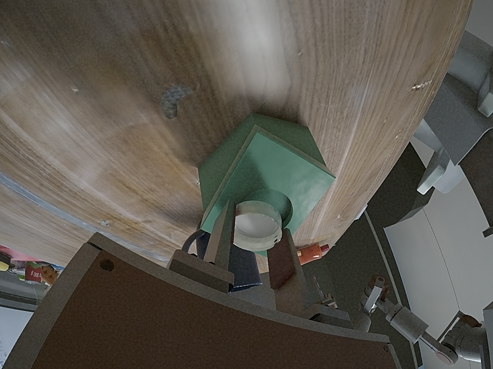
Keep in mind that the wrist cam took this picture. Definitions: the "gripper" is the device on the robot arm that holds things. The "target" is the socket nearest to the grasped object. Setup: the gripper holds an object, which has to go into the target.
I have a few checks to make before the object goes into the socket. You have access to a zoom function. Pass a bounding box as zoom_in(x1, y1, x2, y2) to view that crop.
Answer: zoom_in(170, 150, 310, 290)
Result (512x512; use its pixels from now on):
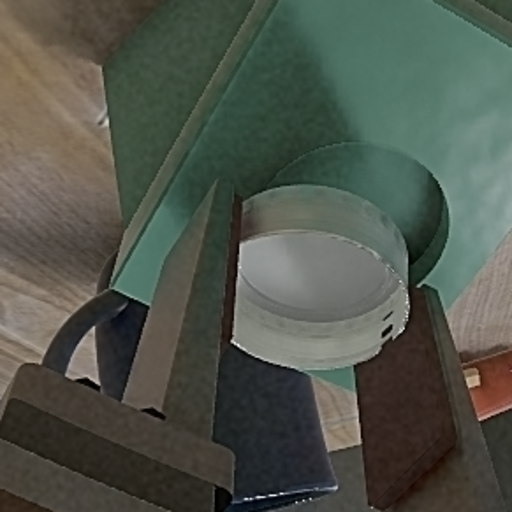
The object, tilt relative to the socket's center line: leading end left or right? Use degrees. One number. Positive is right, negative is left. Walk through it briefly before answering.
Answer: Leading end at [312, 255]
10 mm back along its center line: [307, 292]
If it were straight, that would be at [313, 284]
The difference has a component of 7.7 px left
At about 5.29 px/mm, that's 7.7 / 5.29 = 1.5 mm
Its tail end leans asin(1.5 / 10) = 9° that way, so its leading end points right
Answer: 9
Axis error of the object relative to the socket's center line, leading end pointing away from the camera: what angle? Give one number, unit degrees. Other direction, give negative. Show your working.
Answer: Leading end at [312, 255]
10 mm back along its center line: [307, 292]
If it were straight, that would be at [313, 284]
The difference has a component of 7.8 px away from the camera
At about 4.28 px/mm, that's 7.8 / 4.28 = 1.8 mm
Its tail end leans asin(1.8 / 10) = 10° that way, so its leading end points towards the camera
Answer: -10
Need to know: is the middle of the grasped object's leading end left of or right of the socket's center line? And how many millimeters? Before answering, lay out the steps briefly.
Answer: Leading end at [312, 255], socket at [352, 230]
Gap along the axis ≈ 8.6 mm
Pushed straight in, it lands at [310, 233]
Its miss has a component of 41.7 px left
Scale that way ≈ 4.84 px/mm
Offset = 41.7 / 4.84 = 8.6 mm
Answer: left, 8.6 mm
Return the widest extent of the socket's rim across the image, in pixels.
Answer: 197 px
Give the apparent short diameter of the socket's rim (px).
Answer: 166 px
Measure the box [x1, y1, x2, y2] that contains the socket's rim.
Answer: [253, 141, 449, 309]
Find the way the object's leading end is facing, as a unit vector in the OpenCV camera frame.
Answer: [0.12, -0.59, 0.80]
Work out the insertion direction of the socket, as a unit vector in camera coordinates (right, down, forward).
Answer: [-0.01, -0.42, 0.91]
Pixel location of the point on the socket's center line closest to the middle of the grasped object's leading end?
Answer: [355, 253]
